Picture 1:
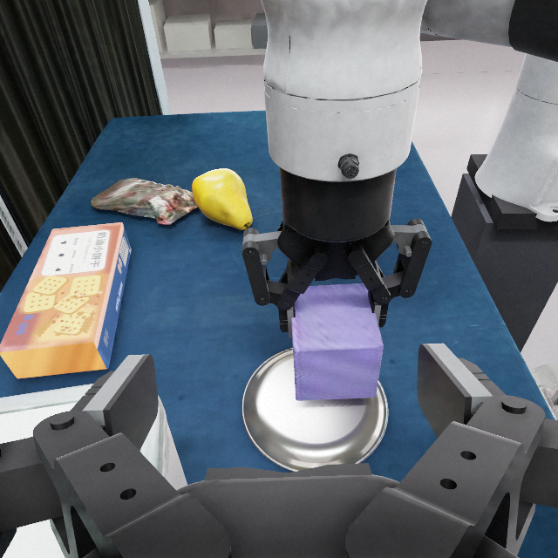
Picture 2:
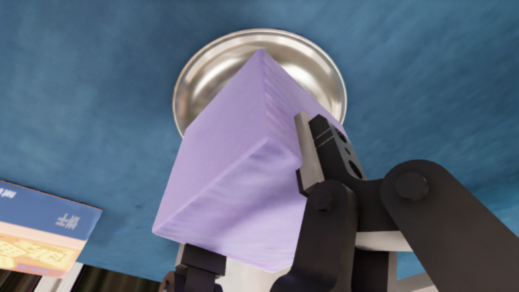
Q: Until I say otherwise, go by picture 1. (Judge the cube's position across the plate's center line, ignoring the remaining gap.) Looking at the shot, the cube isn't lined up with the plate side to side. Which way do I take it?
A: Left
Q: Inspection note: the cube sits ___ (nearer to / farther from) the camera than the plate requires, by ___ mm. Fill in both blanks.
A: Farther from, 16.7 mm
